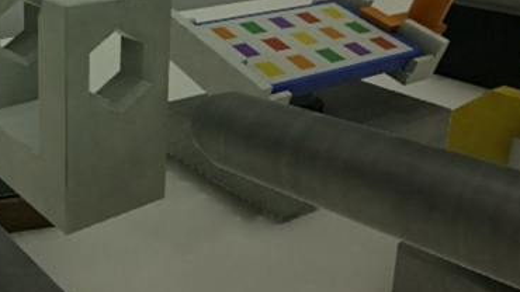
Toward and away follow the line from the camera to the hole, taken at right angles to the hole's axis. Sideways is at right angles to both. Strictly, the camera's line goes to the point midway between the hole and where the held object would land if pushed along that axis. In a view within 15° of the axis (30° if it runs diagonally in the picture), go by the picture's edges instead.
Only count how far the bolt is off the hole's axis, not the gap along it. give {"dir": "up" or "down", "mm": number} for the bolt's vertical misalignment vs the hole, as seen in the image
{"dir": "down", "mm": 2}
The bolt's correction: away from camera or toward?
Away from the camera.
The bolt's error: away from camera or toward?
Toward the camera.
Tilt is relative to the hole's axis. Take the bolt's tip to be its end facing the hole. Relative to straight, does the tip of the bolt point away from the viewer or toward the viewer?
toward
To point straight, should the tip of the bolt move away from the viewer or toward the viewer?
away
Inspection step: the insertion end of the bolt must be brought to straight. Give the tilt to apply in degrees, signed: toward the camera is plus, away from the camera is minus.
-3°
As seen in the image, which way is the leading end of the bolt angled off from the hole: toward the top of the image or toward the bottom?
bottom
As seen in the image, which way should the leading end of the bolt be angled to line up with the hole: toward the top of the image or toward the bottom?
top
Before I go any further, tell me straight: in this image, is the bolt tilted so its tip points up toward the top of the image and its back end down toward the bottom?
No
